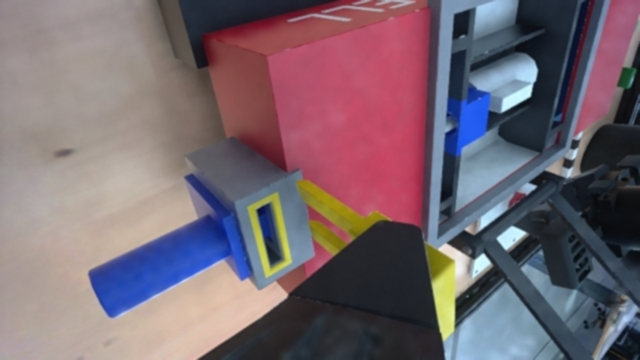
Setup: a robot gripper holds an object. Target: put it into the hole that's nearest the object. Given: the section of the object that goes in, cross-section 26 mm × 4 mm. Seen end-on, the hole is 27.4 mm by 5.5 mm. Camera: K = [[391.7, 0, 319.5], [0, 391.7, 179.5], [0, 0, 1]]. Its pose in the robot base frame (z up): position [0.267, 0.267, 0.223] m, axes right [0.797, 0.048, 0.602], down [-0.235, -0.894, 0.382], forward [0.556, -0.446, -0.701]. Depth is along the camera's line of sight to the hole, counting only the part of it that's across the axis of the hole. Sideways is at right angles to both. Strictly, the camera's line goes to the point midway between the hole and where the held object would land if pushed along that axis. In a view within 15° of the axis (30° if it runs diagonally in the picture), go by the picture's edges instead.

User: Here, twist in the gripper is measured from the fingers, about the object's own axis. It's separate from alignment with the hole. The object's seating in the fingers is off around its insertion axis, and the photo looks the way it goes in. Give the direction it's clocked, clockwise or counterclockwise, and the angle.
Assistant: counterclockwise, 5°

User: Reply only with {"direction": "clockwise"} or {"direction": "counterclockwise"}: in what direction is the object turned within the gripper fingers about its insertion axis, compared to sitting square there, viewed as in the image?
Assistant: {"direction": "counterclockwise"}

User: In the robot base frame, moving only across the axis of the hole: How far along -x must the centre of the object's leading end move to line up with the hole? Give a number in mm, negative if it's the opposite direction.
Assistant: +11.7

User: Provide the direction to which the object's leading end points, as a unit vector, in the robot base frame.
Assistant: [0.00, 0.00, -1.00]

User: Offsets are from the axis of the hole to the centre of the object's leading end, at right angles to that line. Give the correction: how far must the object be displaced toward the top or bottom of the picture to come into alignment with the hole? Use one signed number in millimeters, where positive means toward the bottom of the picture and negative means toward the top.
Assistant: +16.0 mm

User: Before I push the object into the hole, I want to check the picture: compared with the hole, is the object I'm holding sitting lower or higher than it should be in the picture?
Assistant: higher

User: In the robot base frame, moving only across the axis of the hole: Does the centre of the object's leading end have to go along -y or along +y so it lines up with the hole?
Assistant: -y

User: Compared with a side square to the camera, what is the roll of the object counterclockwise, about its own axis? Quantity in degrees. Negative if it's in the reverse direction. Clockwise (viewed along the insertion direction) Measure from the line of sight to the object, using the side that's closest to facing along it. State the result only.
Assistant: -27

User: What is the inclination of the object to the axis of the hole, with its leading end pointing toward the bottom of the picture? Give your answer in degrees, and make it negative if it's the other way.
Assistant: 0

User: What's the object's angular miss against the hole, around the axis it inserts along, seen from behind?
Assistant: 7 degrees counterclockwise

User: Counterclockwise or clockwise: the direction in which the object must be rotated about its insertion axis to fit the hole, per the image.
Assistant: clockwise

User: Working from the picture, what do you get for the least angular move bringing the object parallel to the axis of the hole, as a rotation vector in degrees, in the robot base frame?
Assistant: [0, 0, 0]
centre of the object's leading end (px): [304, 206]
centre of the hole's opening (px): [271, 237]
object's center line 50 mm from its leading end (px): [410, 286]
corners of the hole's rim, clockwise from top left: [255, 210], [272, 201], [285, 260], [270, 269]
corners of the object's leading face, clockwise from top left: [293, 181], [299, 177], [314, 228], [308, 231]
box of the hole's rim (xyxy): [255, 201, 285, 269]
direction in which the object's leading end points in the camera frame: [-0.60, -0.39, 0.70]
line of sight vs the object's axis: 46°
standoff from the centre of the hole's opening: 3.4 mm
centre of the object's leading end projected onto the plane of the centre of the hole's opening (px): [299, 202]
